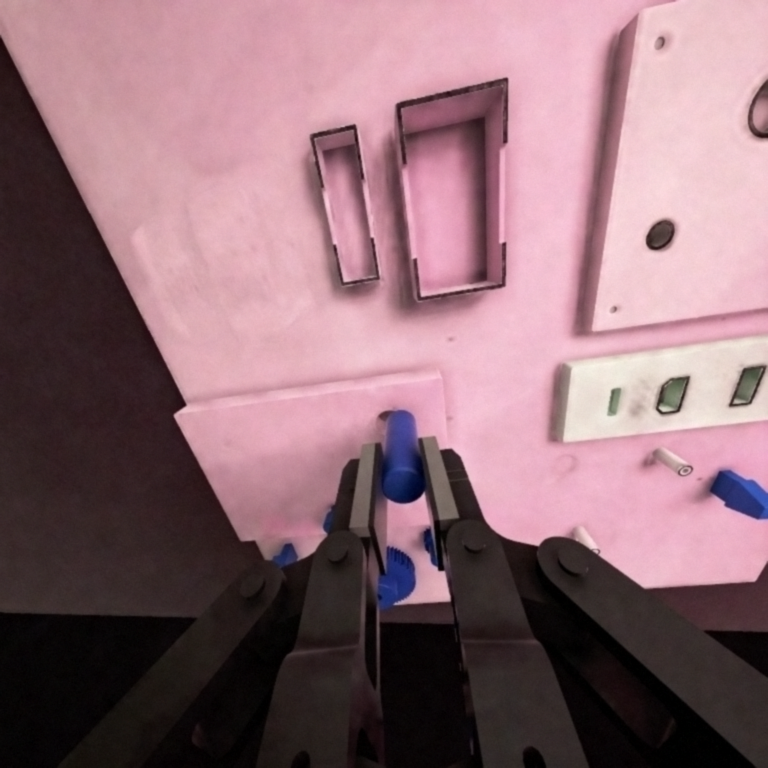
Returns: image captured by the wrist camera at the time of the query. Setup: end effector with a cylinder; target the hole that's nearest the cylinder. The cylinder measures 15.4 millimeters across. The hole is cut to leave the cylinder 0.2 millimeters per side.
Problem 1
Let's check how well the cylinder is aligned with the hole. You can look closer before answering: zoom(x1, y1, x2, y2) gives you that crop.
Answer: zoom(350, 360, 500, 510)
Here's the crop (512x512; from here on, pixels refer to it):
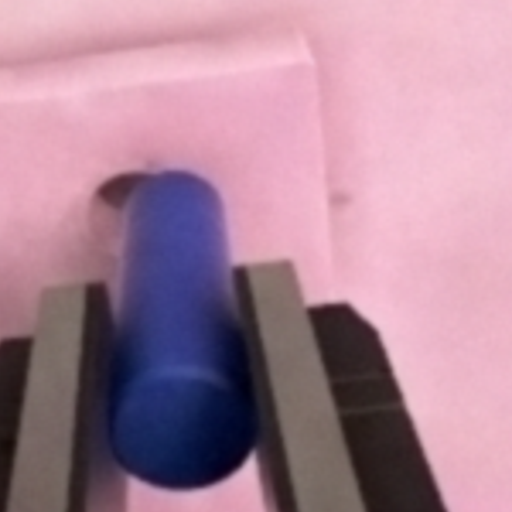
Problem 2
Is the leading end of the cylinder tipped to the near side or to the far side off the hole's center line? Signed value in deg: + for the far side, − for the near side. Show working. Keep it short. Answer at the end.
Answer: If it were straight, the cylinder would be seen about 32° from end-on
It's seen about 27° from end-on
Its back end leans 32 - 27 = 5° to the near side, so its leading end points to the far side
Final answer: 5
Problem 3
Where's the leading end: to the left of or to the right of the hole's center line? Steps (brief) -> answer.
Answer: Leading end at (174, 214), hole at (137, 217)
Gap along the axis ≈ 7.4 mm
Pushed straight in, it lands at (172, 190)
Its miss has a component of 36.5 px right
Scale that way ≈ 6.26 px/mm
Offset = 36.5 / 6.26 = 5.8 mm
Final answer: Right
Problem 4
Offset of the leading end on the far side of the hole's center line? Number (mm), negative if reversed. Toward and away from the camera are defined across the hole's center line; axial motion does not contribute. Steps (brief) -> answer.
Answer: Leading end at (174, 214), hole at (137, 217)
Gap along the axis ≈ 7.4 mm
Pushed straight in, it lands at (172, 190)
Its miss has a component of 26.4 px to the near side
Scale that way ≈ 5.42 px/mm
Offset = 26.4 / 5.42 = 4.9 mm
Final answer: -4.9
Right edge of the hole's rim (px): (187, 216)
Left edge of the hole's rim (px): (86, 218)
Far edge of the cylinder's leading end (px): (175, 260)
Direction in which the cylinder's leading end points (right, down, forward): [0.05, -0.32, 0.95]
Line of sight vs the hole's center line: 32°
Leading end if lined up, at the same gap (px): (136, 242)
